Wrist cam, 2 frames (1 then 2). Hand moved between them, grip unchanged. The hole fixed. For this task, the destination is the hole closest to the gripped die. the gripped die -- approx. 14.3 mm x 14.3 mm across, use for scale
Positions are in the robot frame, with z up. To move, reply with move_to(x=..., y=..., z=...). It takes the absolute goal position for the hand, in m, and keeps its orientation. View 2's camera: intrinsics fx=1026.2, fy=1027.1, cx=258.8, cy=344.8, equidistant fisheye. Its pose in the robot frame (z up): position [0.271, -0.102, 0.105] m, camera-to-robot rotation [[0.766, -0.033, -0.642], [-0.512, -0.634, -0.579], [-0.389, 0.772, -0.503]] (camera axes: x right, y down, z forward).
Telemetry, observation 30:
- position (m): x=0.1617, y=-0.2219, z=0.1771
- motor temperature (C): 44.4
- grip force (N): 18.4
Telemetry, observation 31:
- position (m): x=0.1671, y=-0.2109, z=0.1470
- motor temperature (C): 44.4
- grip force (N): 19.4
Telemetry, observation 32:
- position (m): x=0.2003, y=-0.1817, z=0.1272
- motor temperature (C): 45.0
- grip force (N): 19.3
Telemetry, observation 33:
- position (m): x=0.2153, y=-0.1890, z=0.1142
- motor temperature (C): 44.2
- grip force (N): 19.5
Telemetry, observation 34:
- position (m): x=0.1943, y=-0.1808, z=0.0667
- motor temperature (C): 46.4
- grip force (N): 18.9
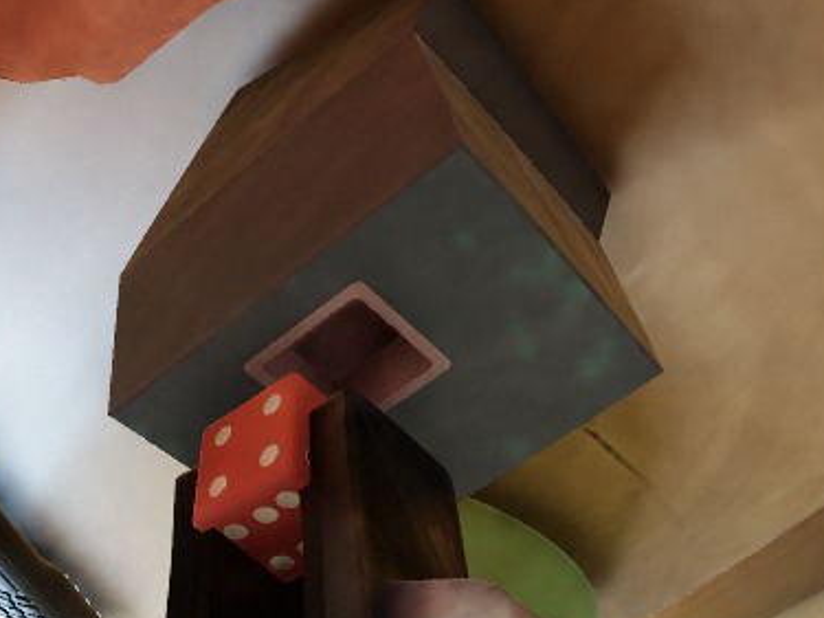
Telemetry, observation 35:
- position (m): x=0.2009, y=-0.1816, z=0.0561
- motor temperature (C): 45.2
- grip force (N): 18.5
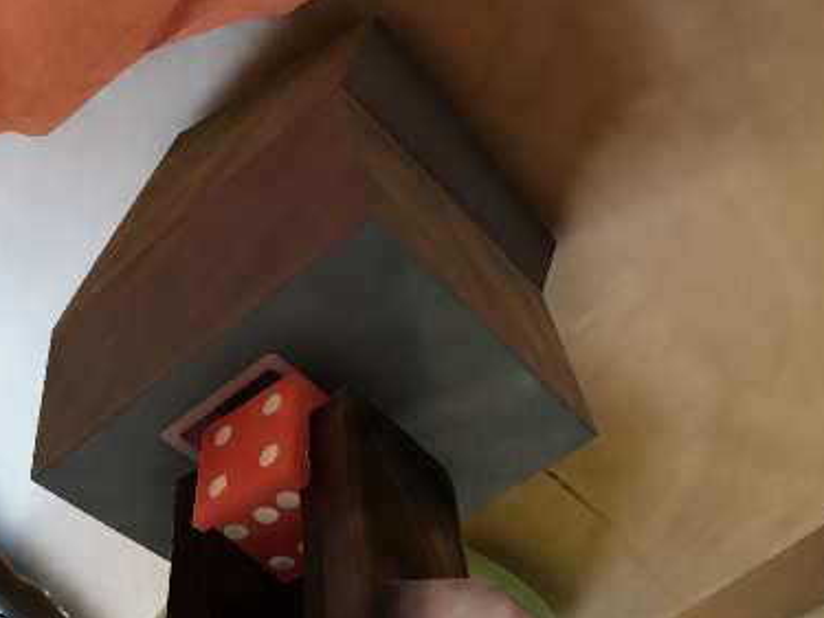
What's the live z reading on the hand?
0.0561 m

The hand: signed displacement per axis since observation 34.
x=0.0066, y=-0.0008, z=-0.0106

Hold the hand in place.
move_to(x=0.2009, y=-0.1816, z=0.0561)

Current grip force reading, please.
18.5 N
